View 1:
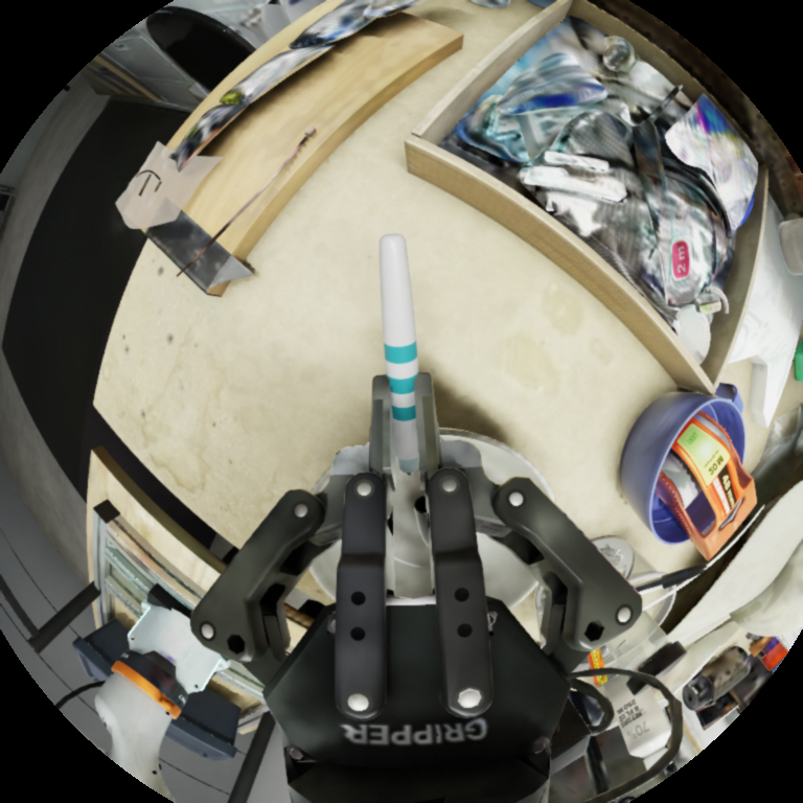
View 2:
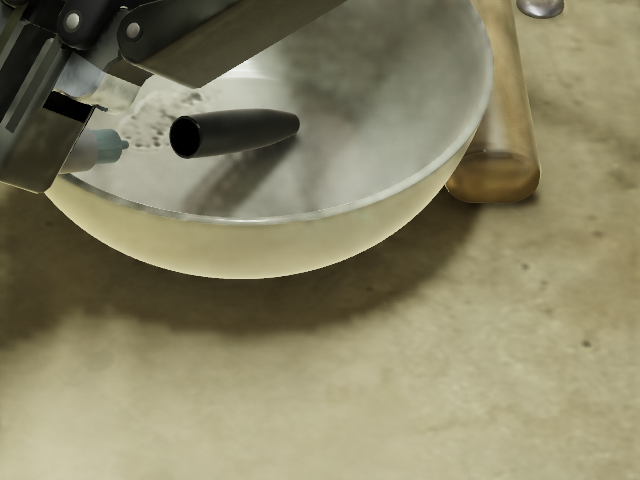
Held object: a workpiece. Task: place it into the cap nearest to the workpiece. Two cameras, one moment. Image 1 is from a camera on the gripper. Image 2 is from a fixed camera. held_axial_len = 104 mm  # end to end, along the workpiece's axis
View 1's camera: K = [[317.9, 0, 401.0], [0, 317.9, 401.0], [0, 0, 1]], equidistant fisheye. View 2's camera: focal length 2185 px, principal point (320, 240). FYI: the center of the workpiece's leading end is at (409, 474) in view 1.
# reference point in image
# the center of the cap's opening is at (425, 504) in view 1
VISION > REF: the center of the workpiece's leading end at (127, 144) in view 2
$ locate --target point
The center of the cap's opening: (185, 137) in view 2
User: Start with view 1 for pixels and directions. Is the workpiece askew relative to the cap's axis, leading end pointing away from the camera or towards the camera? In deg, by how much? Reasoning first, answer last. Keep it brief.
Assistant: If it were straight, the workpiece would be seen about 40° from end-on
It's seen about 40° from end-on
Its tail end leans 40 - 40 = 0°
Final answer: 0°
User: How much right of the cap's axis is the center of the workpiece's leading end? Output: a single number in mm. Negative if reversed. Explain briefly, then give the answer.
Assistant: Leading end at (409, 474), cap at (425, 504)
Gap along the axis ≈ 30.4 mm
Pushed straight in, it lands at (417, 509)
Its miss has a component of 8.7 px left
Scale that way ≈ 1.85 px/mm
Offset = 8.7 / 1.85 = 4.7 mm
Final answer: -4.7
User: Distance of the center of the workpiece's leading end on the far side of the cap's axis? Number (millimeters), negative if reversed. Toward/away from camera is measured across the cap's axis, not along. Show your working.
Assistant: View 1: leading end at (409, 474), cap at (425, 504)
View 2: leading end at (127, 144), cap at (185, 137)
Let g be the gap along the axis, d the offset away from view 1's camera, and s the offset to the right in view 1
s ≈ -4.7 mm
In view 1 it looks 15.0 mm out along the axis: 0.56 g + 0.83 d + 0.02 s = 15.0
In view 2 it looks -0.1 mm across the axis (down is positive): 0.9 d - 0.44 s = -0.1
Solving: g = 30.5 mm, d = -2.4 mm
Final answer: -2.4
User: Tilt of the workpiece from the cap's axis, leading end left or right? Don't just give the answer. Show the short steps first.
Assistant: Leading end at (409, 474)
50 mm back along its center line: (402, 385)
If it were straight, that would be at (391, 387)
The difference has a component of 11.5 px right
At about 2.74 px/mm, that's 11.5 / 2.74 = 4.2 mm
Its tail end leans asin(4.2 / 50) = 5° that way, so its leading end points left
Final answer: Left
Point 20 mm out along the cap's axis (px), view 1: (421, 482)
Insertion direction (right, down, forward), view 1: [0.15, 0.78, 0.60]
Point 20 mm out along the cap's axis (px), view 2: (138, 143)
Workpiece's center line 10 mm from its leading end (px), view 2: (100, 146)
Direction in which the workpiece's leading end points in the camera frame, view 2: [0.65, -0.09, 0.75]
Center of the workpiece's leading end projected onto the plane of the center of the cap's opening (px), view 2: (199, 135)
